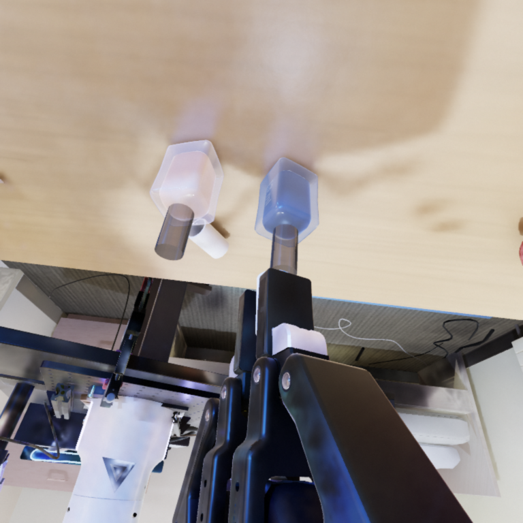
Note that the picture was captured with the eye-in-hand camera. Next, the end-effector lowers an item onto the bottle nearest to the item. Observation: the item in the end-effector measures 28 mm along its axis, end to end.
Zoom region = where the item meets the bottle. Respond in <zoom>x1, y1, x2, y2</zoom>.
<zoom>220, 230, 320, 330</zoom>
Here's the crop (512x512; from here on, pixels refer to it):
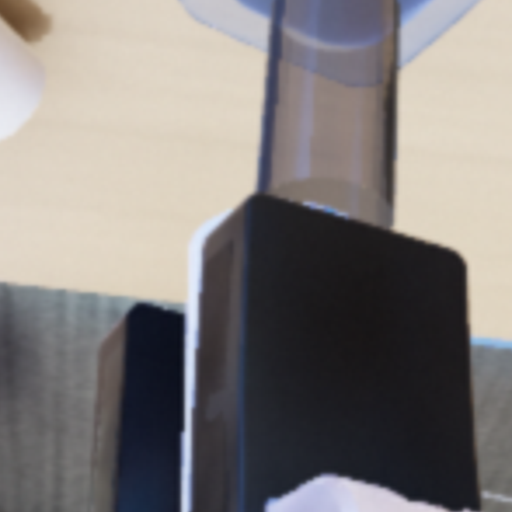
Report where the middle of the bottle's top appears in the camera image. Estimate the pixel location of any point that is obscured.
(324, 216)
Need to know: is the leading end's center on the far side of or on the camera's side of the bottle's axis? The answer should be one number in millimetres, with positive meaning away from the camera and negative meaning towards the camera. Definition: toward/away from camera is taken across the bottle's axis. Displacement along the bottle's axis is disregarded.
0
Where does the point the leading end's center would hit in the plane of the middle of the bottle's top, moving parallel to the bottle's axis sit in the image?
(284, 216)
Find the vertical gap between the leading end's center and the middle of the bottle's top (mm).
4 mm
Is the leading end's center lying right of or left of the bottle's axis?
left
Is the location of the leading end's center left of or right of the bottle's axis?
left
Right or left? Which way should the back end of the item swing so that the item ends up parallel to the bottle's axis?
left
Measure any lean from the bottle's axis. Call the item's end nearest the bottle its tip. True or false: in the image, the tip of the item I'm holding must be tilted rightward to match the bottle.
True
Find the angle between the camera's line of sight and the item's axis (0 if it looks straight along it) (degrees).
58.7°
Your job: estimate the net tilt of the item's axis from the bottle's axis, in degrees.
3.4°
